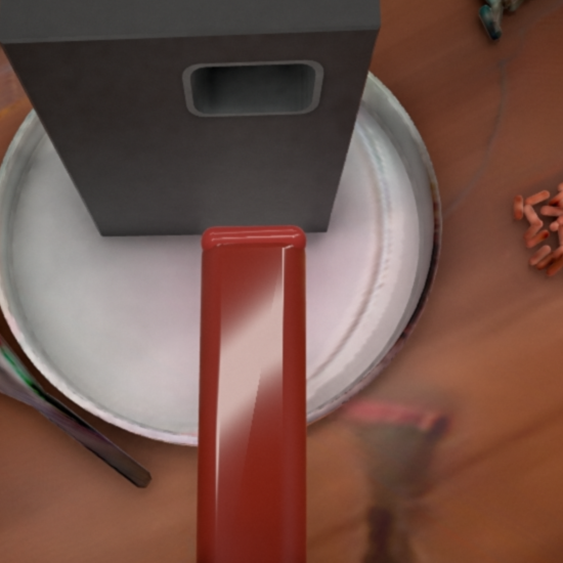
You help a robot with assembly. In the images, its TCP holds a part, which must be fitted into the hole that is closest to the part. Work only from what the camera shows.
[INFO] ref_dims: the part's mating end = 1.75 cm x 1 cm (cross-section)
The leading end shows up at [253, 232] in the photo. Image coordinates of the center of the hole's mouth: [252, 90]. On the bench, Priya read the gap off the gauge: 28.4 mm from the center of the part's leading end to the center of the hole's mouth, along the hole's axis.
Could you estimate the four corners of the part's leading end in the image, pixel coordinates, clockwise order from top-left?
[200, 223], [305, 221], [302, 241], [205, 242]
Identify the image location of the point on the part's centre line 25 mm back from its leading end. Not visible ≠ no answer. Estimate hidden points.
[252, 378]
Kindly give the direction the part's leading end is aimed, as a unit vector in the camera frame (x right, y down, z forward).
[0.02, -0.99, 0.14]
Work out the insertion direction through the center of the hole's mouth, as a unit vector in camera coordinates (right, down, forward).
[0.01, -0.98, 0.20]
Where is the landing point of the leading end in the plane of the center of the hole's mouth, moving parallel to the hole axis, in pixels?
[252, 82]
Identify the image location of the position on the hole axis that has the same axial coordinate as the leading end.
[253, 238]
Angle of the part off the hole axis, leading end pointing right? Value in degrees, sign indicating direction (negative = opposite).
0.7
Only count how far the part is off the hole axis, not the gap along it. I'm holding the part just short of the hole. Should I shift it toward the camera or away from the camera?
I should shift it away from the camera.
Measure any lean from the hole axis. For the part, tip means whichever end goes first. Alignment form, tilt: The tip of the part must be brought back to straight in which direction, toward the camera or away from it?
The tip must be brought back 3.1° away from the camera.
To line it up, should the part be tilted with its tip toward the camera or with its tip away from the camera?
Tilt it 3.1° with its tip away from the camera.
